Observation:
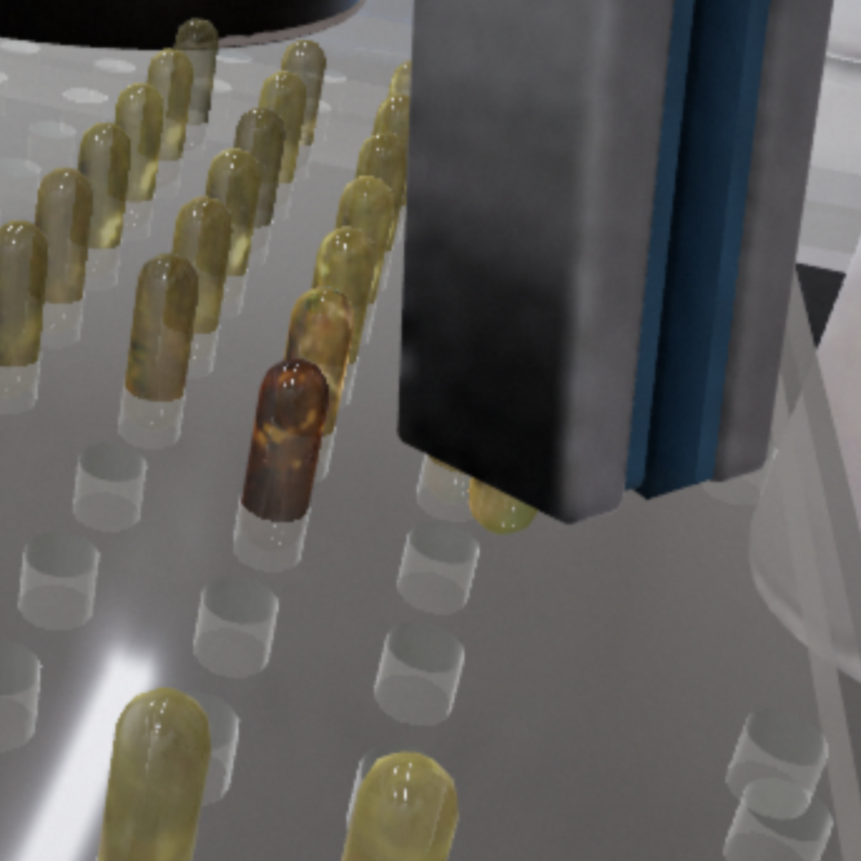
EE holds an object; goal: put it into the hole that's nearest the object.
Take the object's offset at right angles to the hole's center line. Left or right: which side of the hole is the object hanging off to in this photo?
right

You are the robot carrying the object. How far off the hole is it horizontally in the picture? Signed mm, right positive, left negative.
+4 mm

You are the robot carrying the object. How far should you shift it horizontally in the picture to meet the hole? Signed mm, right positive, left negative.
-4 mm

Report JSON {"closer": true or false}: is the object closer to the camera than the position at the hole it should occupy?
{"closer": true}

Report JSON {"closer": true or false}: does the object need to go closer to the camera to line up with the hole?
{"closer": false}
